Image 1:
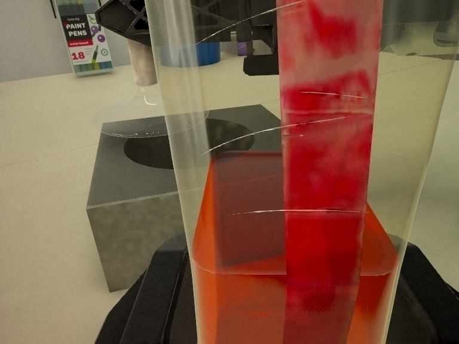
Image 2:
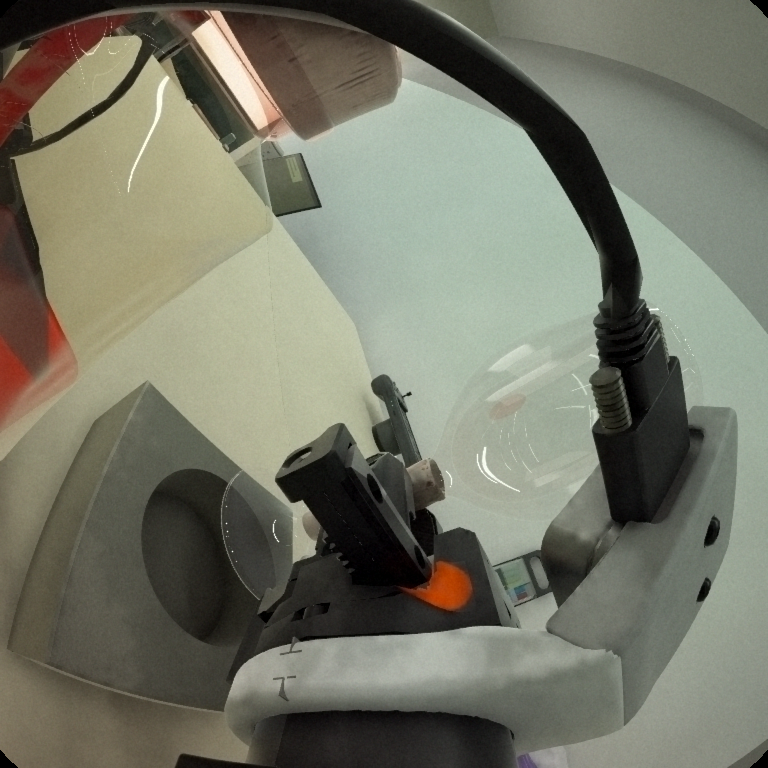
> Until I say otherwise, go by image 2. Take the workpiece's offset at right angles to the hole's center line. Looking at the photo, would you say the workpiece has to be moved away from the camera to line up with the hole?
No
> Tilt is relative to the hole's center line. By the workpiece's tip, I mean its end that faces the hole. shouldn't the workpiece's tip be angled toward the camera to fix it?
yes
